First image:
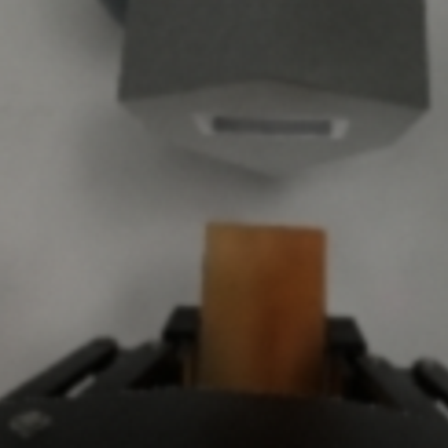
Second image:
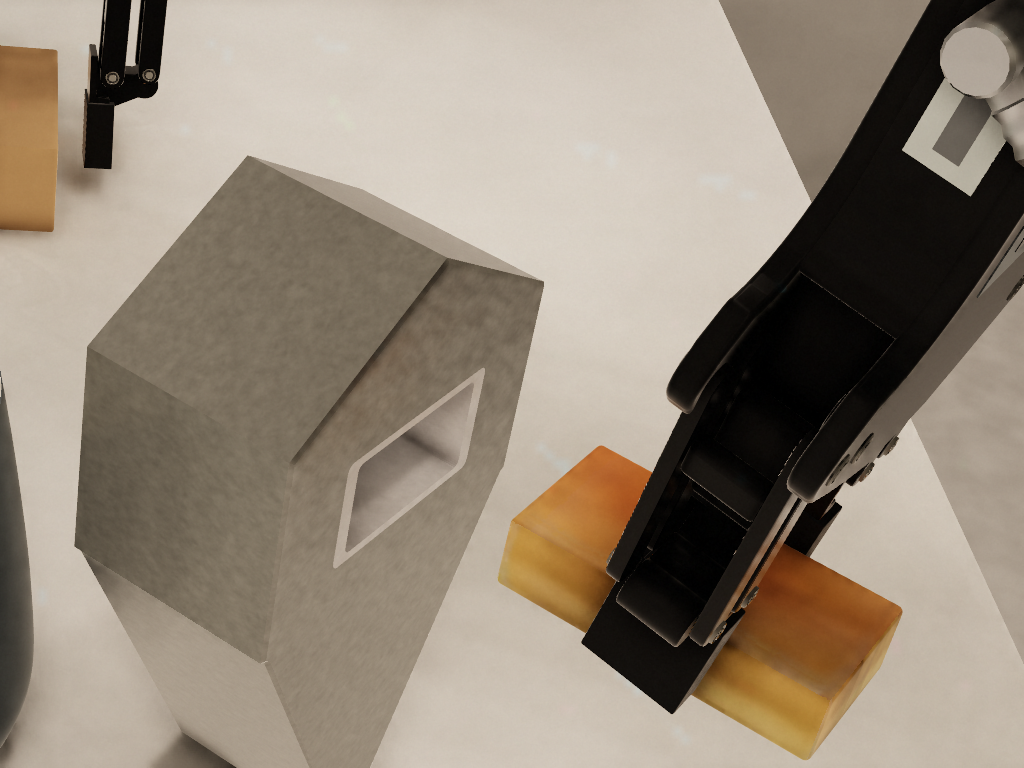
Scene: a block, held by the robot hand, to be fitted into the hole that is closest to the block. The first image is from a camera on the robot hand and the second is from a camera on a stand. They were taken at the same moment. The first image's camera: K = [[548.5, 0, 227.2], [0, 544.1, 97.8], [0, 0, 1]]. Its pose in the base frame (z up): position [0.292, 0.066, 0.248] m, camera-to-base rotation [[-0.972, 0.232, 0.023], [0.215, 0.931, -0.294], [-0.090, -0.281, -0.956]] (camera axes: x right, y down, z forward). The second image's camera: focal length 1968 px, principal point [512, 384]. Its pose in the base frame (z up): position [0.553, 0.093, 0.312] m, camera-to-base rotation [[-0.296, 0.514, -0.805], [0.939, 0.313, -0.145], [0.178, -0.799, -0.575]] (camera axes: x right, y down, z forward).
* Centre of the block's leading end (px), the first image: [266, 226]
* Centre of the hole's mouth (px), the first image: [270, 127]
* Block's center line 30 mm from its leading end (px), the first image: [261, 353]
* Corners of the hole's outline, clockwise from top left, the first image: [203, 116], [337, 120], [331, 136], [212, 132]
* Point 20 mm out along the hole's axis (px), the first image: [267, 198]
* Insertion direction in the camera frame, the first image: [0.05, -0.96, 0.28]
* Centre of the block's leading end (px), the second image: [547, 510]
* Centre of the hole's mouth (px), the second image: [411, 465]
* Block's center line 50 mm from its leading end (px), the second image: [806, 655]
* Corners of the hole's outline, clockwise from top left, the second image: [359, 466], [475, 379], [457, 465], [344, 555]
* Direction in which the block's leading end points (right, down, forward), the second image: [-0.82, -0.44, 0.35]
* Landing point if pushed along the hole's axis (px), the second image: [416, 437]
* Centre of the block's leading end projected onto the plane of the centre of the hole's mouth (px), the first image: [269, 121]
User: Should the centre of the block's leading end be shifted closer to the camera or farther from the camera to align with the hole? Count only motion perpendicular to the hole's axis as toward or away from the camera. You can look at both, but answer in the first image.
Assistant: Farther
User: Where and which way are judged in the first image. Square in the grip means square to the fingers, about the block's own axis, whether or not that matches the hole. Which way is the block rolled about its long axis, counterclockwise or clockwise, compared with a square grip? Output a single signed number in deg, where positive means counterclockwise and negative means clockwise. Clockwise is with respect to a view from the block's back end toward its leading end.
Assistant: 1
